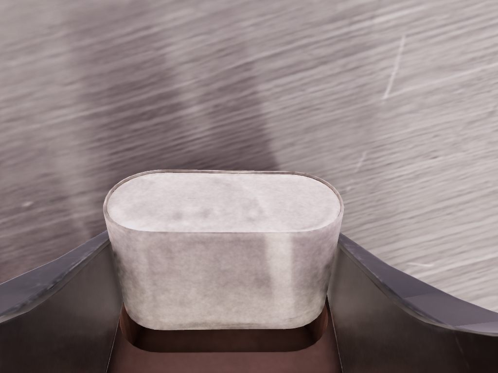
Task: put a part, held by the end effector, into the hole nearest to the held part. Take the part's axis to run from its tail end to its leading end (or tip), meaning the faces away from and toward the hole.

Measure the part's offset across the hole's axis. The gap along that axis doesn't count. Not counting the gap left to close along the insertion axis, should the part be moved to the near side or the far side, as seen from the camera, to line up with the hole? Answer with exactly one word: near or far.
near
